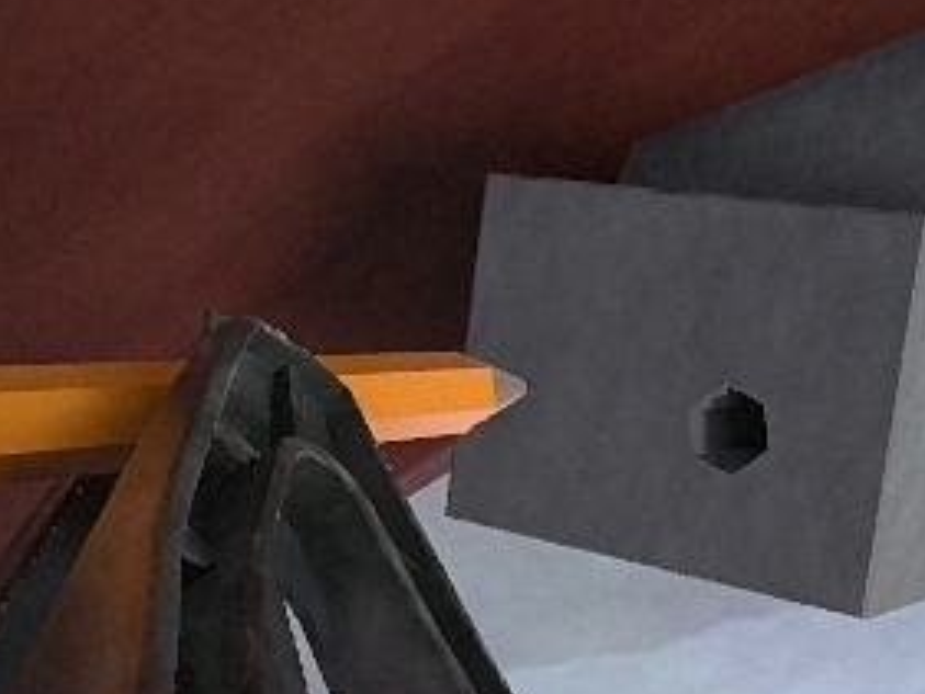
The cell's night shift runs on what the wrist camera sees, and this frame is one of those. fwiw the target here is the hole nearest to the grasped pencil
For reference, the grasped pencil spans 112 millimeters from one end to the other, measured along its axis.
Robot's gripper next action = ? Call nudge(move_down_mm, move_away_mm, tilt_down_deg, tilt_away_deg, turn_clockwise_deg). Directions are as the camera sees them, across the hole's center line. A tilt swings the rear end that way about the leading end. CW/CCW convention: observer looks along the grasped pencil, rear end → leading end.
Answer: nudge(6.5, -7.0, 0, 6, 0)
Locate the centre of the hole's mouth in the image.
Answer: [727, 429]
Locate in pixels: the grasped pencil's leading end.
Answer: [535, 386]
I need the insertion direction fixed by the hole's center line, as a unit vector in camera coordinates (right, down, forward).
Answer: [0.68, -0.05, 0.73]
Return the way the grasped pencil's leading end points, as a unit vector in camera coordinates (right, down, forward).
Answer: [0.59, -0.05, 0.80]
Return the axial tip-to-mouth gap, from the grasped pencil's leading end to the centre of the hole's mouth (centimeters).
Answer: 2.9
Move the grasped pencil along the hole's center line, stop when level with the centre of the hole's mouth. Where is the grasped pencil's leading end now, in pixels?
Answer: [664, 378]
